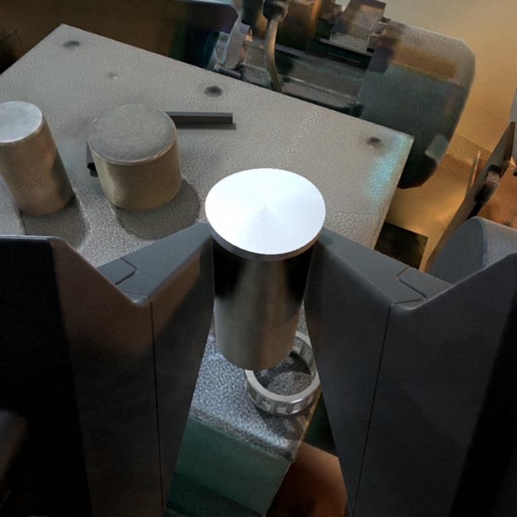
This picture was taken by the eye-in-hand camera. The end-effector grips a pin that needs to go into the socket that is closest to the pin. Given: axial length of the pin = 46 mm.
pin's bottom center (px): (255, 335)
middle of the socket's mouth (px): (284, 363)
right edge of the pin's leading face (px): (294, 342)
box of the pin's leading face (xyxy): [215, 303, 294, 371]
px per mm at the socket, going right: 3.2
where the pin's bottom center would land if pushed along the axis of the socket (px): (250, 379)
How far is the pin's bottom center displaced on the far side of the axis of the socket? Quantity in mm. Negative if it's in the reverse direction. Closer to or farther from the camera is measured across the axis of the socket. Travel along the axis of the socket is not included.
-7.3
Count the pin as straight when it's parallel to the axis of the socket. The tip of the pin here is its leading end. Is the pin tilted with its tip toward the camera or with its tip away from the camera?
It's tilted 5° with its tip toward the camera.
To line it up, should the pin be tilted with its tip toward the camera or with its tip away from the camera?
Tilt it 5° with its tip away from the camera.
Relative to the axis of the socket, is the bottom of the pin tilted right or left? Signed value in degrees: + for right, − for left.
1
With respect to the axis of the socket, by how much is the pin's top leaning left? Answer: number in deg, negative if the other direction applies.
1
